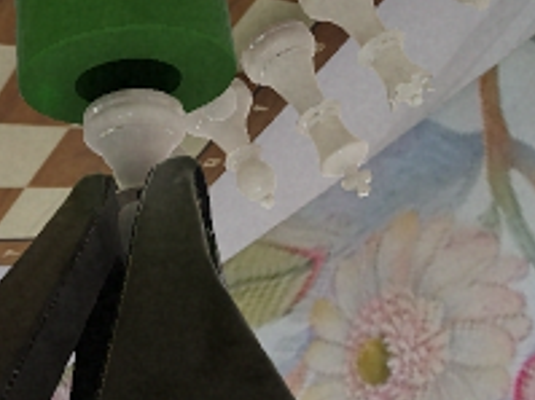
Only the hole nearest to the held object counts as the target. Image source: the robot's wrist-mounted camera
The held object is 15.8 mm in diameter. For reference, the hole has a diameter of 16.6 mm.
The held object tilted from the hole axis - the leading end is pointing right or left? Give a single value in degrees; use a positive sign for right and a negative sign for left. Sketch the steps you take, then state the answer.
Leading end at (133, 113)
10 mm back along its center line: (138, 171)
If it were straight, that would be at (139, 173)
The difference has a component of 1.1 px left
At about 6.62 px/mm, that's 1.1 / 6.62 = 0.2 mm
Its tail end leans asin(0.2 / 10) = 1° that way, so its leading end points right
Final answer: 1
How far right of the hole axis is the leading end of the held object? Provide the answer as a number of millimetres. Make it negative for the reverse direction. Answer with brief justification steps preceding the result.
Leading end at (133, 113), hole at (128, 83)
Gap along the axis ≈ 3.3 mm
Pushed straight in, it lands at (131, 94)
Its miss has a component of 2.1 px right
Scale that way ≈ 6.43 px/mm
Offset = 2.1 / 6.43 = 0.3 mm
Final answer: 0.3
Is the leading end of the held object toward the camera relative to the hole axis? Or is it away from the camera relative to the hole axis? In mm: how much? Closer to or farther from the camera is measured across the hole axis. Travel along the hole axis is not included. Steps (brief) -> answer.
Leading end at (133, 113), hole at (128, 83)
Gap along the axis ≈ 3.3 mm
Pushed straight in, it lands at (131, 94)
Its miss has a component of 11.6 px away from the camera
Scale that way ≈ 2.76 px/mm
Offset = 11.6 / 2.76 = 4.2 mm
Final answer: away, 4.2 mm
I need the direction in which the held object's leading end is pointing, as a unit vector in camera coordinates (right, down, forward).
[-0.07, -0.86, 0.50]
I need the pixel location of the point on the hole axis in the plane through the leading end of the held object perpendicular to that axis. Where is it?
(130, 102)
